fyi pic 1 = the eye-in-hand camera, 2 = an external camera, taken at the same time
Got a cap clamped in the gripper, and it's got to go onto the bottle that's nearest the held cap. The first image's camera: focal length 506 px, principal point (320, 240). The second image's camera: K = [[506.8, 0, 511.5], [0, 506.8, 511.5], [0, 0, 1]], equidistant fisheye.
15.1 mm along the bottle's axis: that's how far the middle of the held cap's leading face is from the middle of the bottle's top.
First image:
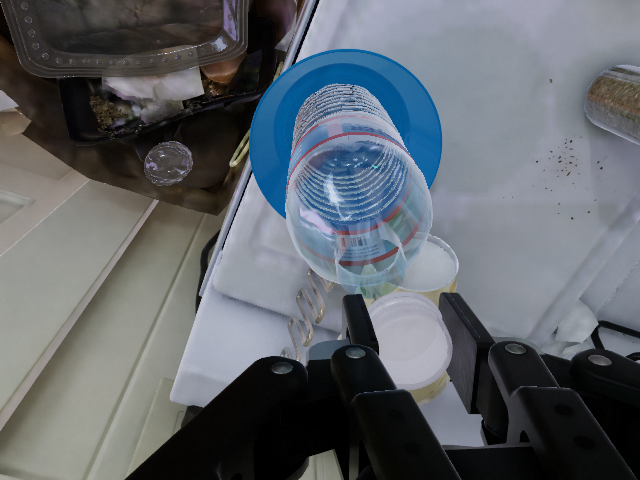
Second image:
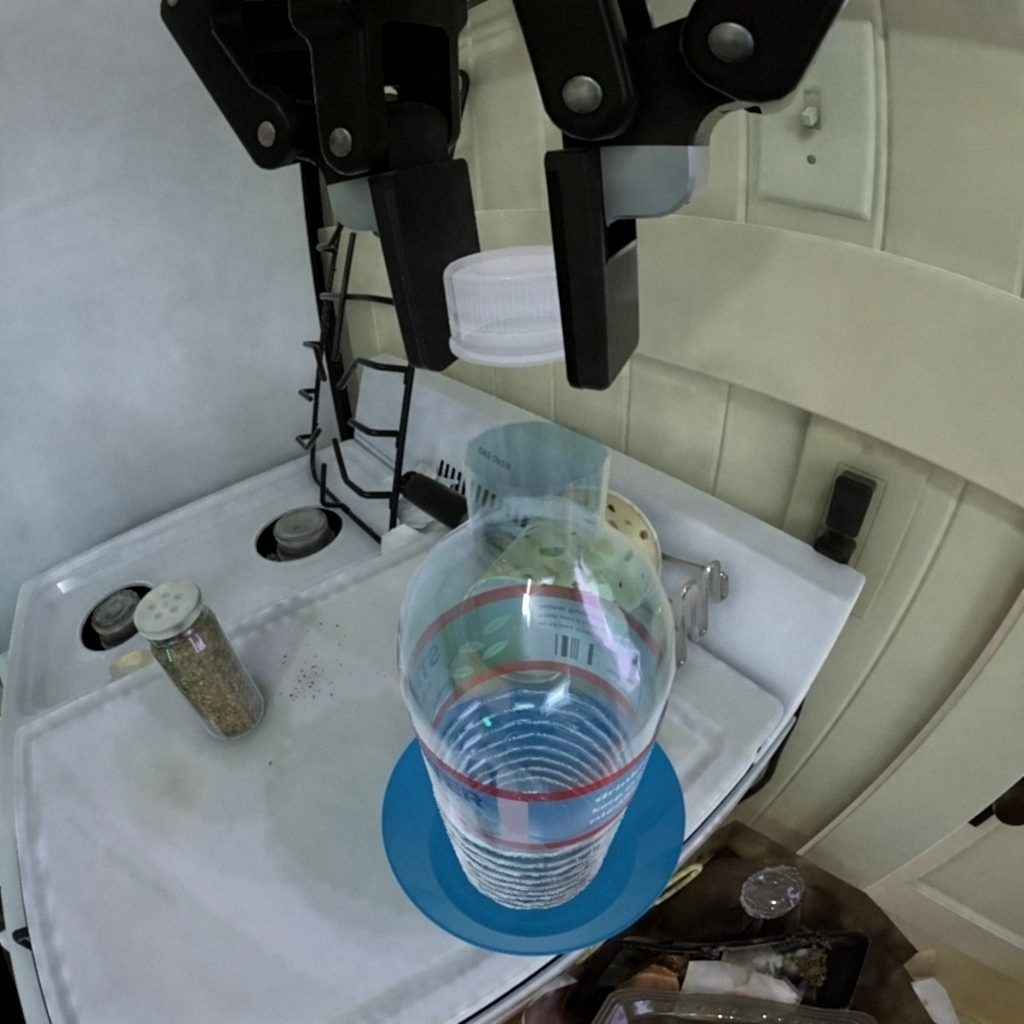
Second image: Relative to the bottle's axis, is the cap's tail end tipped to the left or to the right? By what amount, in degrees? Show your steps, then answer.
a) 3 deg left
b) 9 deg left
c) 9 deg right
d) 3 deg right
Leading end at (526, 336)
10 mm back along its center line: (521, 284)
If it were straight, that would be at (525, 283)
The difference has a component of 3.2 px to the left
At about 5.65 px/mm, that's 3.2 / 5.65 = 0.6 mm
Its tail end leans asin(0.6 / 10) = 3° that way, so its leading end points to the right
Answer: a

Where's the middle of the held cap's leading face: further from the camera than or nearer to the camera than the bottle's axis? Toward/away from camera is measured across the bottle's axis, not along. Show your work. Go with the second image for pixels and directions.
The second image: leading end at (526, 336), bottle at (535, 449)
The first image: leading end at (400, 330), bottle at (371, 269)
Let g be the gap along the axis, d the offset away from the second image's camera, and s the offset to the right in the second image
s ≈ -1.1 mm
In the second image it looks 21.2 mm out along the axis: 0.89 g + 0.45 d = 21.2
In the first image it looks 21.8 mm out along the axis: 0.51 g + 0.84 d + 0.17 s = 21.8
Solving: g = 15.3 mm, d = 16.9 mm
Answer: further

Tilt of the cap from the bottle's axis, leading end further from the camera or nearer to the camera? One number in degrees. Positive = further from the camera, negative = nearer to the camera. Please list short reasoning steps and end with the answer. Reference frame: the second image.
If it were straight, the cap would be seen about 76° from end-on
It's seen about 70° from end-on
Its tail end leans 76 - 70 = 6° nearer to the camera, so its leading end points further from the camera
Answer: 6
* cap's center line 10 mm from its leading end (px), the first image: (406, 346)
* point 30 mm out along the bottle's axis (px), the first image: (384, 320)
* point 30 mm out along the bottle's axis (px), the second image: (531, 267)
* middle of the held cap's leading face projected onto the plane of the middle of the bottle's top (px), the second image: (528, 410)
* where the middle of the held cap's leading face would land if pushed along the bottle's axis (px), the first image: (393, 305)

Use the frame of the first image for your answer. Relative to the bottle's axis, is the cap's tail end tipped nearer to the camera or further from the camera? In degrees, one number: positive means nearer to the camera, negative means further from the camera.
7

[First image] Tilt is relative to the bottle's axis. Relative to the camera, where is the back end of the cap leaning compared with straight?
Toward the camera
